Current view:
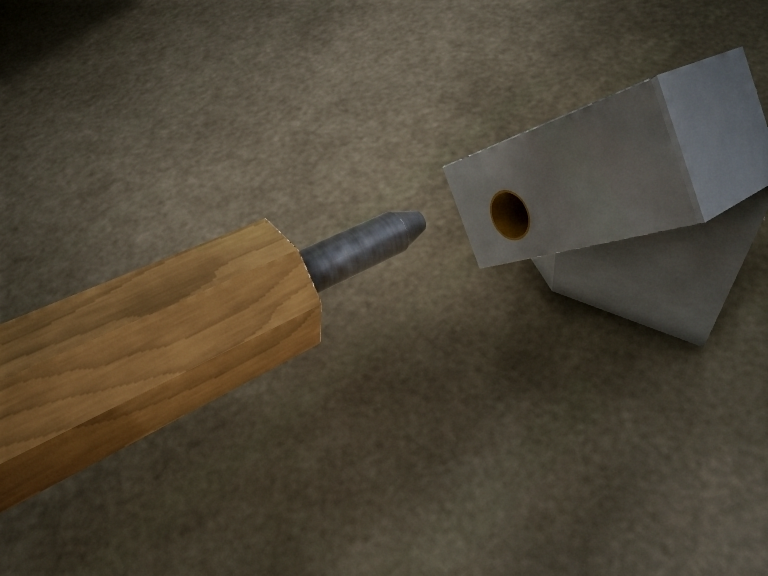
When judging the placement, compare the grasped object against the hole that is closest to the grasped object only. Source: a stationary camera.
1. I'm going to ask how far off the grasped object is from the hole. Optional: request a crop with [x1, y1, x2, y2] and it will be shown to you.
[280, 60, 590, 370]
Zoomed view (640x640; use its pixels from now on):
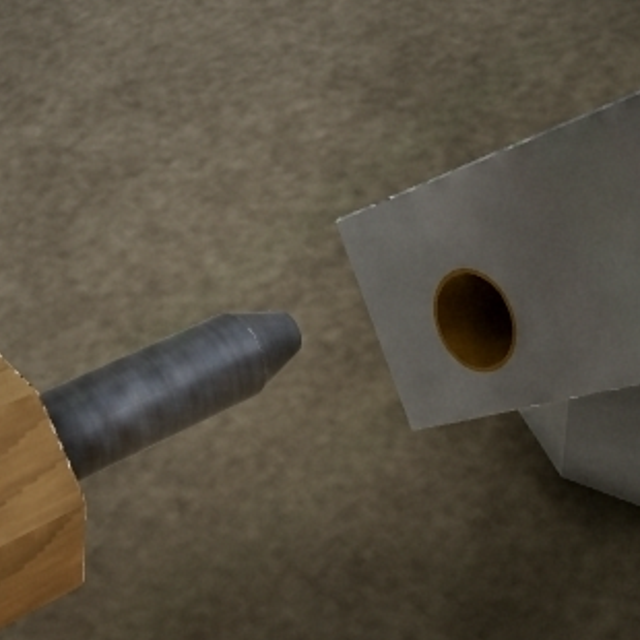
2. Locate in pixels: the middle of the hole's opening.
(473, 320)
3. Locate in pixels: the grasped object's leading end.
(288, 331)
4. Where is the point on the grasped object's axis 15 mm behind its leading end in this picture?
(158, 391)
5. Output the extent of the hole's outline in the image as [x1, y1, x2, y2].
[437, 273, 512, 367]
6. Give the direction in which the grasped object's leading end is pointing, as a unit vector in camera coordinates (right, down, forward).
[0.77, -0.40, 0.50]
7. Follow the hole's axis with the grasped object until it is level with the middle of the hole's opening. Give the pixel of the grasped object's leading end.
(463, 260)
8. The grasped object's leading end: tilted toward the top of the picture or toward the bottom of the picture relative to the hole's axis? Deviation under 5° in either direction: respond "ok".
ok
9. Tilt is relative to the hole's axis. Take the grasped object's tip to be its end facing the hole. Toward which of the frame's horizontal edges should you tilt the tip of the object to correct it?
Toward the bottom edge
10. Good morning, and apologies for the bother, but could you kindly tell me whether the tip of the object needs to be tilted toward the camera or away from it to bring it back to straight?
Away
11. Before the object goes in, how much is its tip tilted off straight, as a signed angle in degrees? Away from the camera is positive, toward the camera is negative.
-3°
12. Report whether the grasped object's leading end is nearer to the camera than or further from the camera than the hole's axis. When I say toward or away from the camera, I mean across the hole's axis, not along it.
Nearer
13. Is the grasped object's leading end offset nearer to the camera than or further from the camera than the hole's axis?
Nearer
